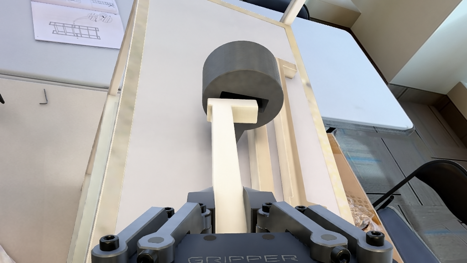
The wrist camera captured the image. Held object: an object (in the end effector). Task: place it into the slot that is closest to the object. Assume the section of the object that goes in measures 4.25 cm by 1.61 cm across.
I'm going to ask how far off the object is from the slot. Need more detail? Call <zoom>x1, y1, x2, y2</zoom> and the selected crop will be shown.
<zoom>120, 13, 370, 263</zoom>
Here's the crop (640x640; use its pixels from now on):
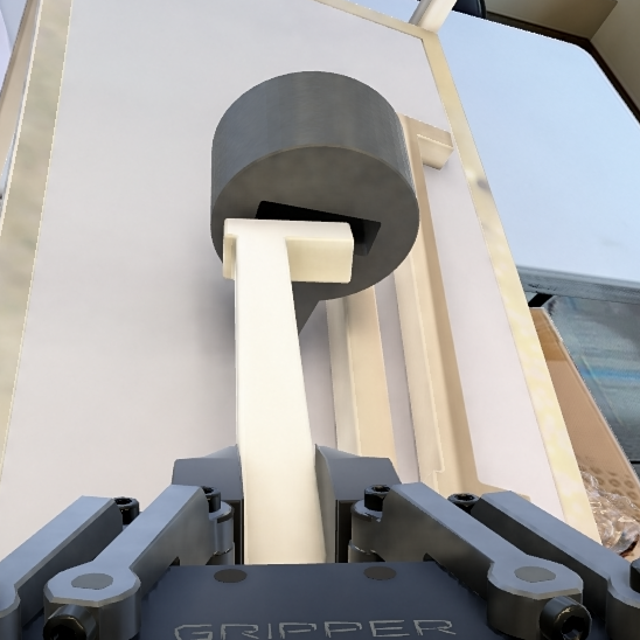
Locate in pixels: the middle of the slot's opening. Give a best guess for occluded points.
[315, 229]
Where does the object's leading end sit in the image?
[286, 241]
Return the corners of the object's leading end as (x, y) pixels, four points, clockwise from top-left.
[224, 217], [349, 221], [345, 264], [222, 260]
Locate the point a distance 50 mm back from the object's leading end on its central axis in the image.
[293, 305]
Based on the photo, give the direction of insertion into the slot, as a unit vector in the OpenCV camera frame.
[-0.04, -0.72, 0.70]
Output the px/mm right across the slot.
2.9
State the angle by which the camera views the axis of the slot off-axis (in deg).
41.8°
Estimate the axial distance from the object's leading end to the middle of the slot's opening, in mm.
4.9 mm
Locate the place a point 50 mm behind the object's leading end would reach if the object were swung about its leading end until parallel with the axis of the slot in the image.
[292, 350]
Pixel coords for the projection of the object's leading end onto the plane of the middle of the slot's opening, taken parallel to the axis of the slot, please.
[285, 231]
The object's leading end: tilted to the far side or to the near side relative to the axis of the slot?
far side
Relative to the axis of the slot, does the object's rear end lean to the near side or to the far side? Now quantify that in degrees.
near side, 19.6°
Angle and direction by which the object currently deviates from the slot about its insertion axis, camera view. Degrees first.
11.2° counterclockwise
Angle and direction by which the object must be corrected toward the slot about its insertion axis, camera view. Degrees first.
11.2° clockwise
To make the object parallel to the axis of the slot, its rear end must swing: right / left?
left
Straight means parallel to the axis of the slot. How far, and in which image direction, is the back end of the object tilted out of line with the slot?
1.7° to the right
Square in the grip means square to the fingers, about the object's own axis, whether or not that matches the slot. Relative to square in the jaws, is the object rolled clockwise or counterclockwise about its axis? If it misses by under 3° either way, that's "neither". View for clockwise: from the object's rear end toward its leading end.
neither
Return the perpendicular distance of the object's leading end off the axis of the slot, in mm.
10.4 mm
